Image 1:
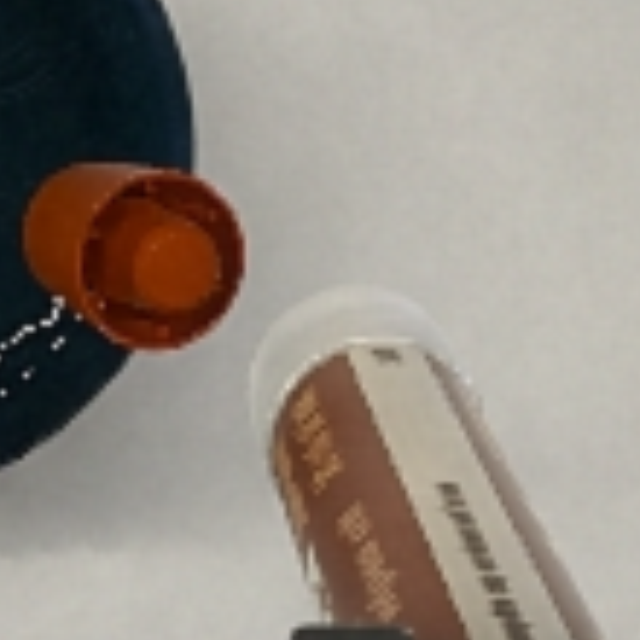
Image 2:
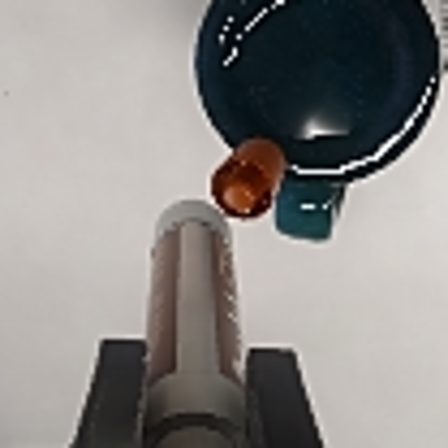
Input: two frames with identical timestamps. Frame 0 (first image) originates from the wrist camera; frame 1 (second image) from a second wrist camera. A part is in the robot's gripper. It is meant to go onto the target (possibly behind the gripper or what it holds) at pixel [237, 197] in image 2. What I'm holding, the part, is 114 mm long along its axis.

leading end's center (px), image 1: (351, 385)
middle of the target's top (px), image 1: (180, 269)
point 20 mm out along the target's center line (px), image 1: (258, 299)
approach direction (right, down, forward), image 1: [-0.30, -0.27, 0.91]
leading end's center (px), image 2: (192, 236)
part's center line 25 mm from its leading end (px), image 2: (192, 277)
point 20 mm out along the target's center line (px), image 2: (218, 227)
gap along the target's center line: 37.3 mm
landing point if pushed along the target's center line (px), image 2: (232, 178)
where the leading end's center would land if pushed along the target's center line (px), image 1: (196, 319)

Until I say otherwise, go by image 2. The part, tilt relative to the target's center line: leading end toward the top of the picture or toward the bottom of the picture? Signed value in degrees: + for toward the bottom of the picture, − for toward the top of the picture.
6

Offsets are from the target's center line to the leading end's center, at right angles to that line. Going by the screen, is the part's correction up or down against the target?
The correction is down on the screen.

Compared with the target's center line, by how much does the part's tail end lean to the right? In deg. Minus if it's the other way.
17

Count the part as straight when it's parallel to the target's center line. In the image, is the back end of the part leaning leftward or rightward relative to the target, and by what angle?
Rightward, 17°

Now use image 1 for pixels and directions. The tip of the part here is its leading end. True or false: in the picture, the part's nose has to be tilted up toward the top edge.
False

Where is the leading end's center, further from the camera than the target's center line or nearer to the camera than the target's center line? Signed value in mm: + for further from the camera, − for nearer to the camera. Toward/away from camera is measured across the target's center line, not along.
3.5

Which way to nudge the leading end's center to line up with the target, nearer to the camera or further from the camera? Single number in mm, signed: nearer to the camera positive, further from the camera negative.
3.5
